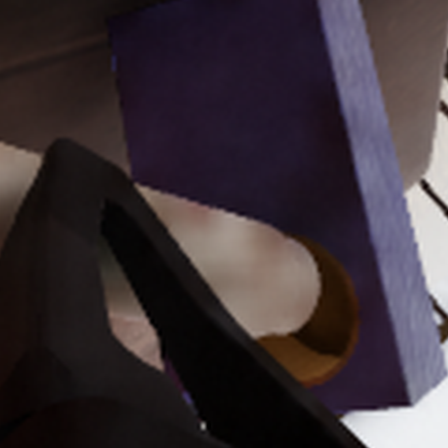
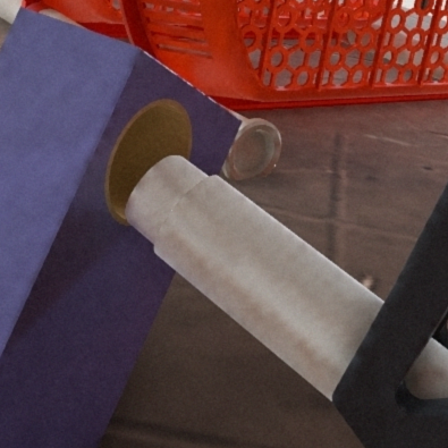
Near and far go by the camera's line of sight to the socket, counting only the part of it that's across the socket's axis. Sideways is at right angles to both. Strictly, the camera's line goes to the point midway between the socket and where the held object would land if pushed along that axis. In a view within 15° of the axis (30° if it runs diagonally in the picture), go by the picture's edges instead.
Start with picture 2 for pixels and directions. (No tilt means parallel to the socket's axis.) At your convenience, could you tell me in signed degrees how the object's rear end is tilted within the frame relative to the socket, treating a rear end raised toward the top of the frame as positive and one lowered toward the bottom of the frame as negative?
-14.2°

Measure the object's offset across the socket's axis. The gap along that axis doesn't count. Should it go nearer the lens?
No

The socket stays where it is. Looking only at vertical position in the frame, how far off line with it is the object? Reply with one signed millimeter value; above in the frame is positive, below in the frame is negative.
-4.9 mm

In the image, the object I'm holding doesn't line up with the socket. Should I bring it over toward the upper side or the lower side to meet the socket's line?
upper

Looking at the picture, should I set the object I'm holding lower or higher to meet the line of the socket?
higher

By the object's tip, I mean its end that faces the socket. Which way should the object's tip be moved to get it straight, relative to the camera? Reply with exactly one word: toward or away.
away

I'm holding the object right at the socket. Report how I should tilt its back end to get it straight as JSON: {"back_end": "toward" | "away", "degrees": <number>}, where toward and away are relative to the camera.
{"back_end": "toward", "degrees": 11.8}

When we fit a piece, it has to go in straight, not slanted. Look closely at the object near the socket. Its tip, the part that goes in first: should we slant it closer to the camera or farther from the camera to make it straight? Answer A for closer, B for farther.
B
